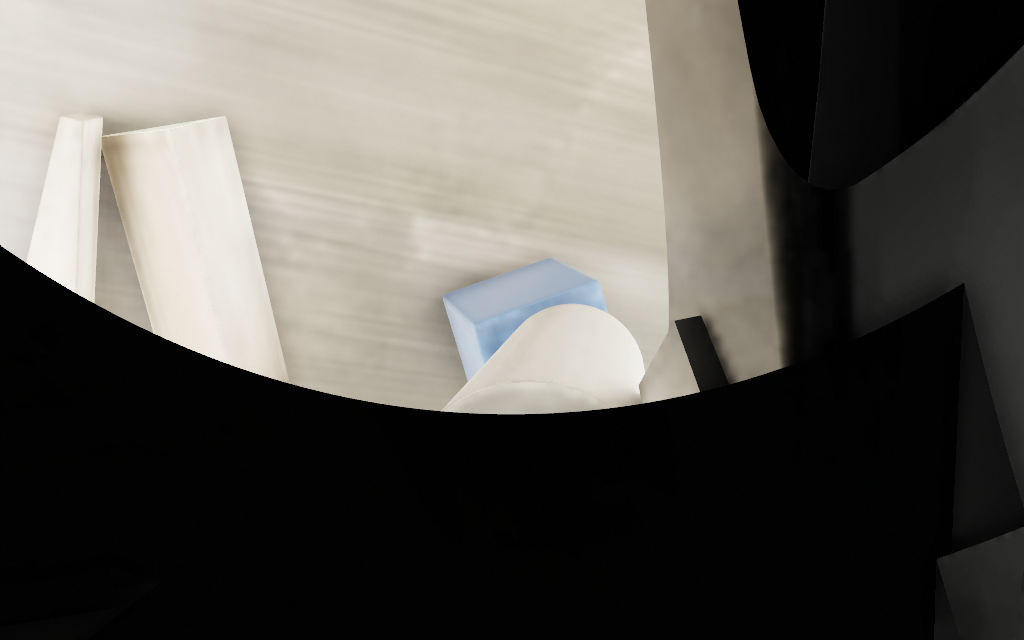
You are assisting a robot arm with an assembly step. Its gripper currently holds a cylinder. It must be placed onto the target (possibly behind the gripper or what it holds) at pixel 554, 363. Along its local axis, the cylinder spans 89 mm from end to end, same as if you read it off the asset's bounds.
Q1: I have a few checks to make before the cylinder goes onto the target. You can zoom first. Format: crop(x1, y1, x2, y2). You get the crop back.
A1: crop(450, 210, 800, 560)
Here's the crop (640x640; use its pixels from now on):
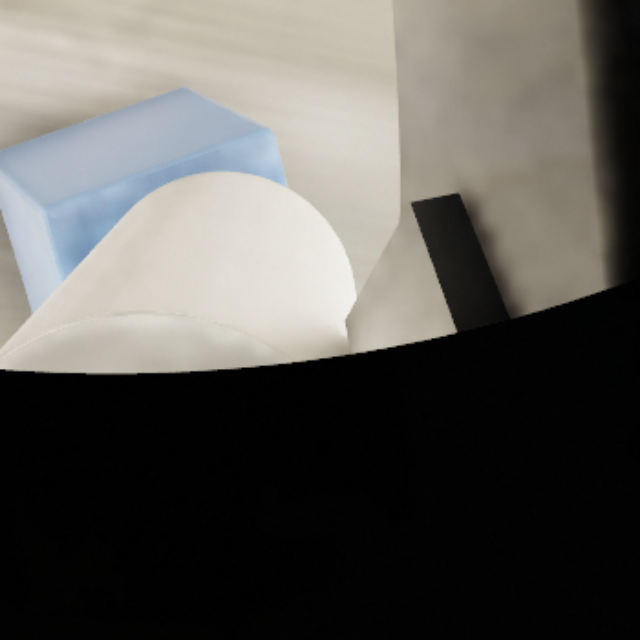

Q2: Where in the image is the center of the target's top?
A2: (191, 280)

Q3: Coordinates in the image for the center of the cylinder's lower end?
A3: (223, 301)

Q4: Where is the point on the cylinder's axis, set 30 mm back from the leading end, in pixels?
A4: (207, 355)

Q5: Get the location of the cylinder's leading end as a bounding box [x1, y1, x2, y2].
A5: [94, 171, 354, 428]

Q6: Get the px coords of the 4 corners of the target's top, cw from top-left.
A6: (42, 209), (276, 125), (330, 346), (107, 433)

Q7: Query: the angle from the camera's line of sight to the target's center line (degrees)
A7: 26°

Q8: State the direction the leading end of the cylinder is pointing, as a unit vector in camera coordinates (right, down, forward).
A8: [0.12, -0.11, 0.99]

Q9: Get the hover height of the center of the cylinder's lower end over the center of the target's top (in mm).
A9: 10 mm

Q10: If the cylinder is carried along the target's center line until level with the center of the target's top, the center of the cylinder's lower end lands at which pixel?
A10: (192, 276)

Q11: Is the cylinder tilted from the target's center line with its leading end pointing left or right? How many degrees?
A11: Right, 24°

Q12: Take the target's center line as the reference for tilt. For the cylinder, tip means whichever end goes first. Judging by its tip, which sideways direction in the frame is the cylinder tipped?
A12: Right

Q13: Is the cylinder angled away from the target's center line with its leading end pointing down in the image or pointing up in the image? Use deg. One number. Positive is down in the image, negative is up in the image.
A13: 8

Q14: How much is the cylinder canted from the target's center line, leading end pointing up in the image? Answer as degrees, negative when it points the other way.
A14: -8

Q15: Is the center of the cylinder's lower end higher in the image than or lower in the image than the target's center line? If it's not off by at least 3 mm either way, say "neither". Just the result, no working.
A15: neither
